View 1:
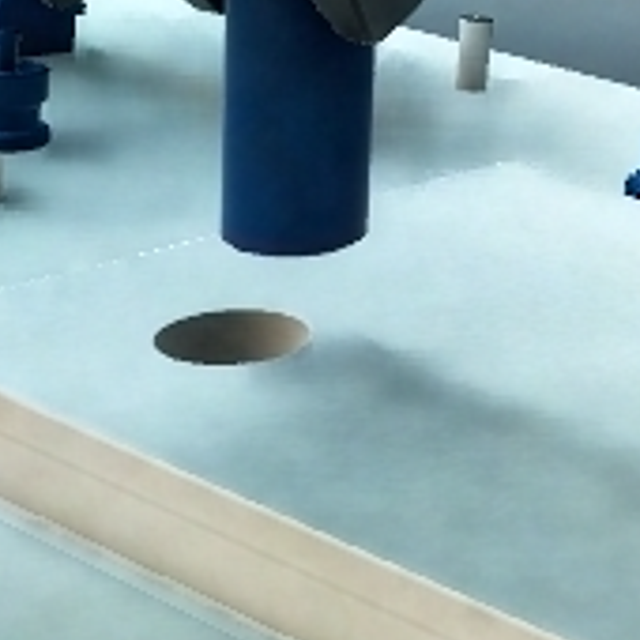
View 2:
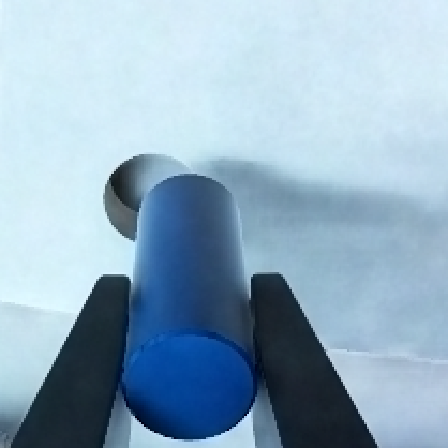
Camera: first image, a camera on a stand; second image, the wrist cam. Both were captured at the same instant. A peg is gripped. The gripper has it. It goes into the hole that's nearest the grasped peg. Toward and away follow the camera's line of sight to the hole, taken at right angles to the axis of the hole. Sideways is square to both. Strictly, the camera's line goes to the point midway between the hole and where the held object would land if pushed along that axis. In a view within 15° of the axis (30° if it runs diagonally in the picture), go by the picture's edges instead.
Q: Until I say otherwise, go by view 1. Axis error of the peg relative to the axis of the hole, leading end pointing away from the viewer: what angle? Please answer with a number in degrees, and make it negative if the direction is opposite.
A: +1
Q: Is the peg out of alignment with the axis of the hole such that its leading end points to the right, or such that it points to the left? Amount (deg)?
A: right, 2°
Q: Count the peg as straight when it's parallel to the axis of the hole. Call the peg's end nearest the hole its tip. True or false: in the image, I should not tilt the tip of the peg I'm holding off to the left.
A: False
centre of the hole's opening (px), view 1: (234, 335)
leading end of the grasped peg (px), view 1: (295, 234)
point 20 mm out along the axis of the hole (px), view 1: (243, 180)
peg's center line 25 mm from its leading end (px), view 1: (302, 36)
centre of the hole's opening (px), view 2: (153, 200)
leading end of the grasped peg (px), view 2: (189, 219)
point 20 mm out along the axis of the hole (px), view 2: (150, 246)
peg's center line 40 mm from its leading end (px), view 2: (190, 348)
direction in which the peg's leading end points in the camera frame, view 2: [0.02, -0.22, 0.98]
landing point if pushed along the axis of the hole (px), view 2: (188, 189)
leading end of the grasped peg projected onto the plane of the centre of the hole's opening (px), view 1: (288, 340)
